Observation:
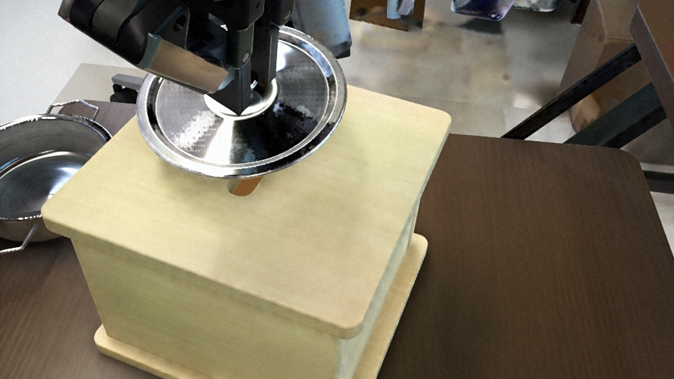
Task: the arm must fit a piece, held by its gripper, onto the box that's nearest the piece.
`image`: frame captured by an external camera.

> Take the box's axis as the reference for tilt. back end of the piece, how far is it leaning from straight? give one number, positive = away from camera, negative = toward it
-9°
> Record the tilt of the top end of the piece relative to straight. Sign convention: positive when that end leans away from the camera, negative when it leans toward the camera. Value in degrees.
-9°
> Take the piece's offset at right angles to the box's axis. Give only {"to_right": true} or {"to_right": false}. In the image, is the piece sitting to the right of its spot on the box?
{"to_right": false}
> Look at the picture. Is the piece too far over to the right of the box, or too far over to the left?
left
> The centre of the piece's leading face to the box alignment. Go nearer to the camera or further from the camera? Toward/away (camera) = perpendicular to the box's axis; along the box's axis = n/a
Nearer
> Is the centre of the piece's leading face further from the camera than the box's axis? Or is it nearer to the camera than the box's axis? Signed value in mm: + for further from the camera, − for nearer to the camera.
+12
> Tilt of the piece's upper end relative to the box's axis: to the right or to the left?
Left
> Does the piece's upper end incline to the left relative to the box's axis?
Yes
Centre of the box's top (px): (266, 157)
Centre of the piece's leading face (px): (242, 96)
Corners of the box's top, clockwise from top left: (31, 212), (206, 43), (455, 113), (358, 333)
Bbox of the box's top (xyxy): [31, 43, 455, 333]
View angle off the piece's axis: 44°
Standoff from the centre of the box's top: 28 mm
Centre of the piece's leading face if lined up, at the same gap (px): (264, 112)
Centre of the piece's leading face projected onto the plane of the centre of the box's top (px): (245, 142)
